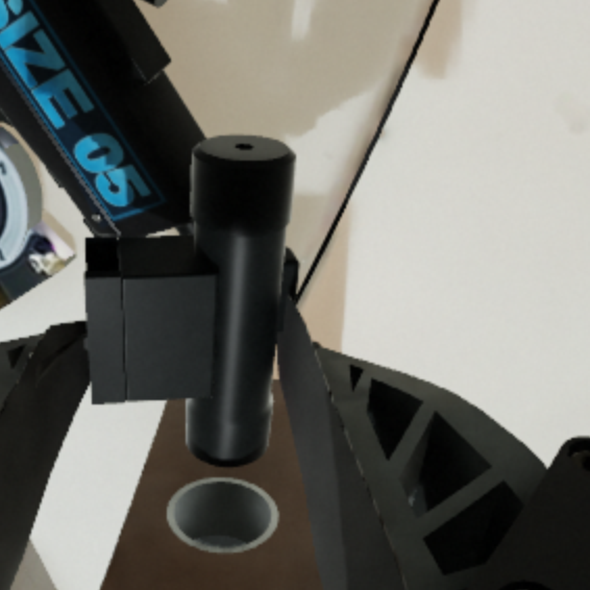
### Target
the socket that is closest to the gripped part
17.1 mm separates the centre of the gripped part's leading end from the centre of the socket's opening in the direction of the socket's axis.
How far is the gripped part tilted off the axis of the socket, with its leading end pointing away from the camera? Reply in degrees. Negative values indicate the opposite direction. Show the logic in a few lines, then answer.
If it were straight, the gripped part would be seen about 52° from end-on
It's seen about 48° from end-on
Its rear end leans 52 - 48 = 4° nearer to the camera, so its leading end points further from the camera
Answer: 4

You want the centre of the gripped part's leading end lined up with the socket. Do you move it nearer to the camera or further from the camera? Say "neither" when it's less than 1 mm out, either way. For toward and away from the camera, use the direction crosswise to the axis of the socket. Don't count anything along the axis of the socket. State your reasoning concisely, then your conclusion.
Leading end at (226, 442), socket at (222, 513)
Gap along the axis ≈ 17.1 mm
Pushed straight in, it lands at (222, 500)
Its miss has a component of 13.0 px further from the camera
Scale that way ≈ 3.04 px/mm
Offset = 13.0 / 3.04 = 4.3 mm
Answer: nearer

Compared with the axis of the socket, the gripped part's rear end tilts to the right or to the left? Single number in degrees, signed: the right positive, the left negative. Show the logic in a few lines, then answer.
Leading end at (226, 442)
50 mm back along its center line: (240, 224)
If it were straight, that would be at (241, 217)
The difference has a component of 0.3 px to the left
At about 5.71 px/mm, that's 0.3 / 5.71 = 0.1 mm
Its rear end leans asin(0.1 / 50) = 0° that way
Answer: 0

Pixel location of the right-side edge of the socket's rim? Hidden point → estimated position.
(271, 515)

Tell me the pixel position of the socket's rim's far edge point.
(225, 481)

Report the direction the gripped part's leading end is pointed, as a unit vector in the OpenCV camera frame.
[-0.01, 0.94, 0.33]

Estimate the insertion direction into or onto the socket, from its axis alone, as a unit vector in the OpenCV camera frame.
[-0.02, 0.96, 0.27]
